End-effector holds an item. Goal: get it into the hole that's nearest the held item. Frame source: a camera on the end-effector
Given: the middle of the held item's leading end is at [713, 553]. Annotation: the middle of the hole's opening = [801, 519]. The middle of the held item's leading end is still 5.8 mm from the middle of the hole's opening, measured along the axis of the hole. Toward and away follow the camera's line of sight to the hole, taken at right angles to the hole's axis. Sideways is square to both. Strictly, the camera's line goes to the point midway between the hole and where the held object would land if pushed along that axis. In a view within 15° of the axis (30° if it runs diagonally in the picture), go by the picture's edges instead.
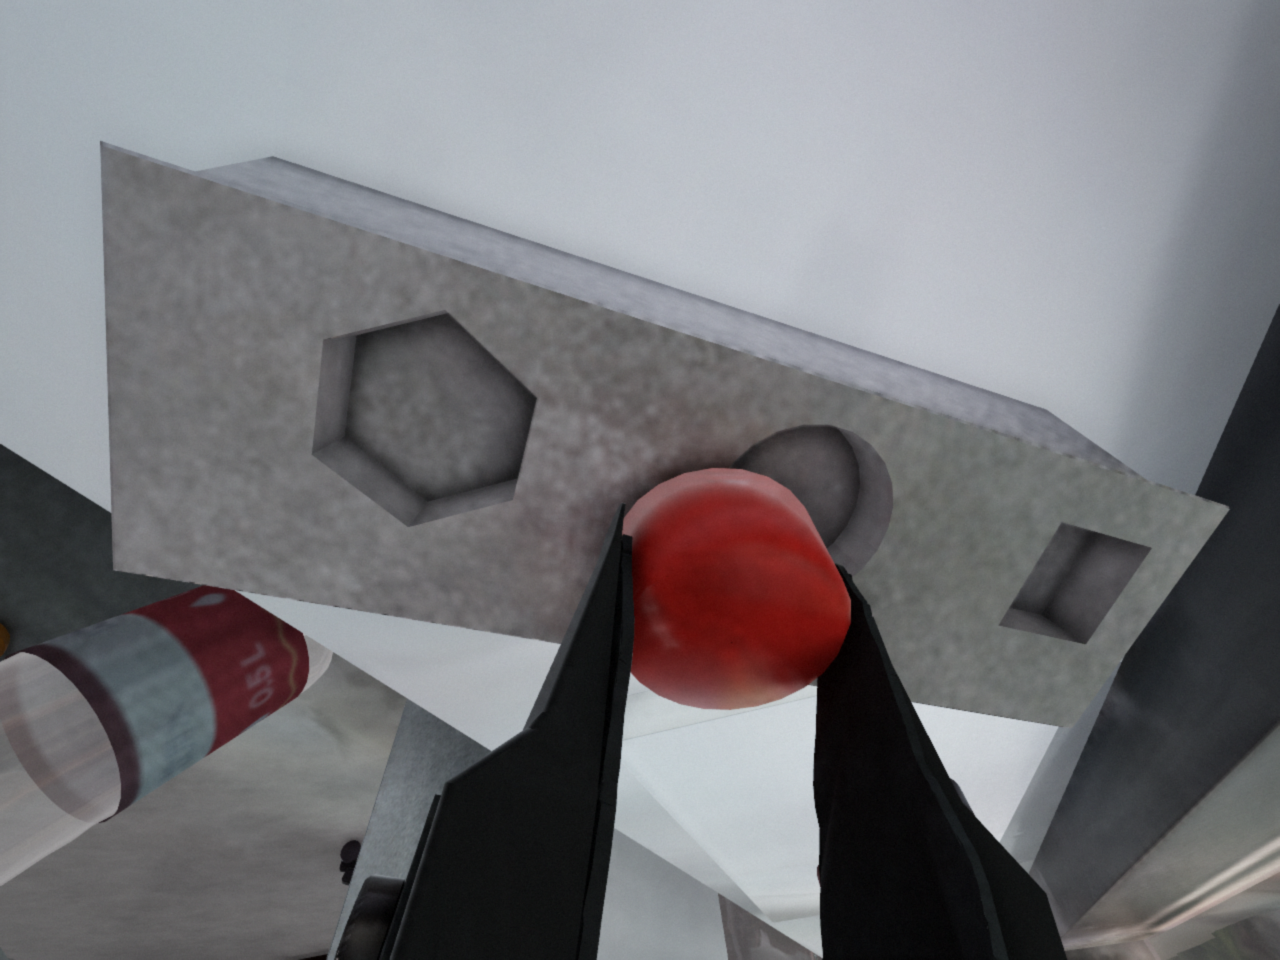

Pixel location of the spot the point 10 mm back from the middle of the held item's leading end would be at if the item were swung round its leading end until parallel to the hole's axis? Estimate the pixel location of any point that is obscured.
[733, 588]

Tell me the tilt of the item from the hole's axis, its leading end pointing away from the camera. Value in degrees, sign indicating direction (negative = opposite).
-4.5

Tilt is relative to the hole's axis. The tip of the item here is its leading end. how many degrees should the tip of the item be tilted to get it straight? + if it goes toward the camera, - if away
-4.5°

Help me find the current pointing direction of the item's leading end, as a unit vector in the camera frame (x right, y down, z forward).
[0.00, -0.52, 0.86]

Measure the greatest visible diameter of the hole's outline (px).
198

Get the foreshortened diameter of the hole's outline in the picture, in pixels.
165

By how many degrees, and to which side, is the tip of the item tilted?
12.5° to the right

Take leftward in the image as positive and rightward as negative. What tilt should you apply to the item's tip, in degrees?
12.5°

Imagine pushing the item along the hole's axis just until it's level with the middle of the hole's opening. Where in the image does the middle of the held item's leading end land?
[704, 537]
